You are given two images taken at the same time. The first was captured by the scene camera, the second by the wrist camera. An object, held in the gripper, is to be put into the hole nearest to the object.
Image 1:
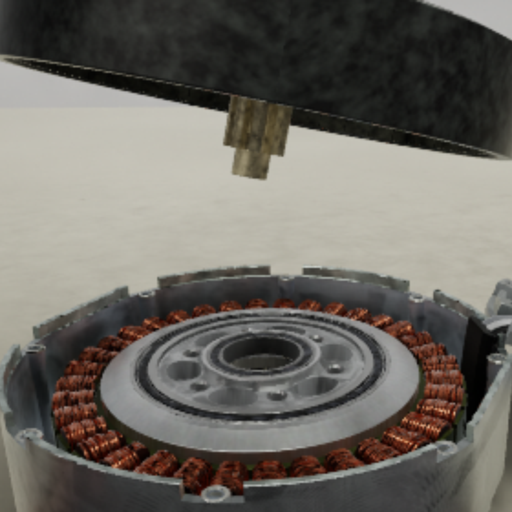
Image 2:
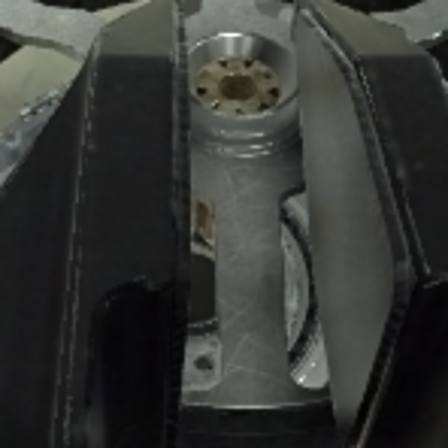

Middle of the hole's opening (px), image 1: (261, 352)
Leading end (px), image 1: (248, 176)
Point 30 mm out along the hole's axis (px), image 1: (255, 200)
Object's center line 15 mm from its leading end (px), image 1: (264, 88)
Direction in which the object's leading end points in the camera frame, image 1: [-0.19, 0.96, 0.19]
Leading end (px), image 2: (220, 229)
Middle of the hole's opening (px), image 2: (190, 283)
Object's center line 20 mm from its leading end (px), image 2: (231, 140)
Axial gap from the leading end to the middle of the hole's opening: 0.0350 m
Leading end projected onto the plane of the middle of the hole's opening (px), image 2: (203, 296)
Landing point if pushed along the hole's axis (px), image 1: (256, 359)
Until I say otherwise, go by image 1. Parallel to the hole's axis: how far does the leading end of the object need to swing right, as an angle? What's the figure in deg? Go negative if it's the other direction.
12
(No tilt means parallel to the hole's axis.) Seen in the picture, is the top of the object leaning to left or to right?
right
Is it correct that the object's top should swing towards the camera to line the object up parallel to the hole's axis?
Yes
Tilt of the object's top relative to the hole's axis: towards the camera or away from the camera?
Away
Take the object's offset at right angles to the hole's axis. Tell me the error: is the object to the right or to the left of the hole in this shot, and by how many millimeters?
To the left, 1.0 millimeters
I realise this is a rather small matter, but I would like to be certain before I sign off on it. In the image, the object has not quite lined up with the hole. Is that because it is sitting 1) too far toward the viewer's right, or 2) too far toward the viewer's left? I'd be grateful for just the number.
2
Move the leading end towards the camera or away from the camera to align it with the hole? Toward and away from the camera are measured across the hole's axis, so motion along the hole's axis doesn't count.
Away
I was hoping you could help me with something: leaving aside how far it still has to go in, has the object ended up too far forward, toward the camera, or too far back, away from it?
forward
